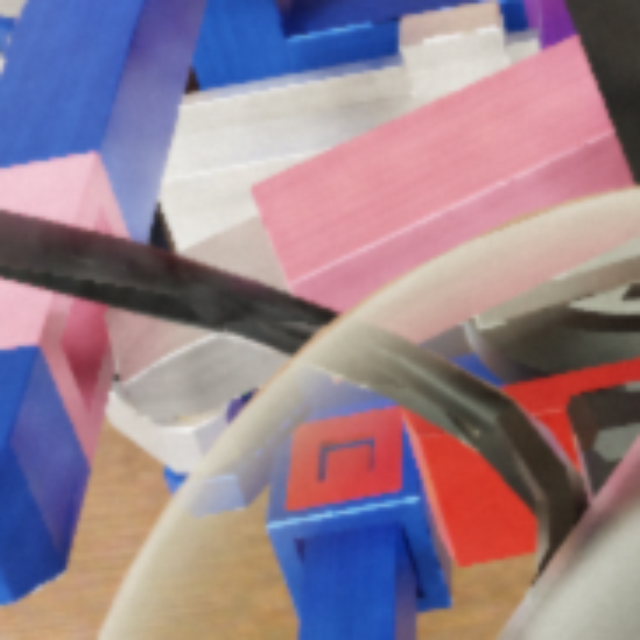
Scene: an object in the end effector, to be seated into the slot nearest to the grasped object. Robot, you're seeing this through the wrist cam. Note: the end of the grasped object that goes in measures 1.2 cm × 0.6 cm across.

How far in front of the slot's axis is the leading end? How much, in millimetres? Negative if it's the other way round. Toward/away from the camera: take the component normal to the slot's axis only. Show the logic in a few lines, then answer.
Leading end at x=120, y=364, slot at x=93, y=304
Gap along the axis ≈ 2.2 mm
Pushed straight in, it lands at x=91, y=369
Its miss has a component of 11.2 px toward the viewer
Scale that way ≈ 4.29 px/mm
Offset = 11.2 / 4.29 = 2.6 mm
Answer: 2.6
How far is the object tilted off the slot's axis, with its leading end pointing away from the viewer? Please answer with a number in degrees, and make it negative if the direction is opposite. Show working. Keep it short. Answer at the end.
If it were straight, the object would be seen about 73° from end-on
It's seen about 83° from end-on
Its back end leans 83 - 73 = 10° away from the viewer, so its leading end points toward the viewer
Answer: -10
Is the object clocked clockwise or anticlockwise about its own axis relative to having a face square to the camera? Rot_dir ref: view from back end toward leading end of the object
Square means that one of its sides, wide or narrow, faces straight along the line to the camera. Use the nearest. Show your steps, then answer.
Across its leading end, its midline runs from x=108, y=342 to x=132, y=385
Square to the camera, that would run from x=108, y=337 to x=132, y=392
So it's rolled about 35° anticlockwise
Answer: anticlockwise
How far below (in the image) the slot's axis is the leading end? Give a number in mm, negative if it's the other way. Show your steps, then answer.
Leading end at x=120, y=364, slot at x=93, y=304
Gap along the axis ≈ 2.2 mm
Pushed straight in, it lands at x=91, y=369
Its miss has a component of 63.8 px toward the bottom of the picture
Scale that way ≈ 13.73 px/mm
Offset = 63.8 / 13.73 = 4.6 mm
Answer: 4.6
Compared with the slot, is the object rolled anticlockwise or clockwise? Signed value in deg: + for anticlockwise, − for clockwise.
1
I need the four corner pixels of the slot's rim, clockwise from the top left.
x=97, y=204, x=122, y=272, x=88, y=412, x=59, y=341
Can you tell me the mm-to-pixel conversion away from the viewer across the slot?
4.2
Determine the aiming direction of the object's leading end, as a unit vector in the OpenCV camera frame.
[-0.89, 0.41, -0.19]
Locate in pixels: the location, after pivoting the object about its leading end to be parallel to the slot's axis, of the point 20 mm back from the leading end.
x=390, y=314
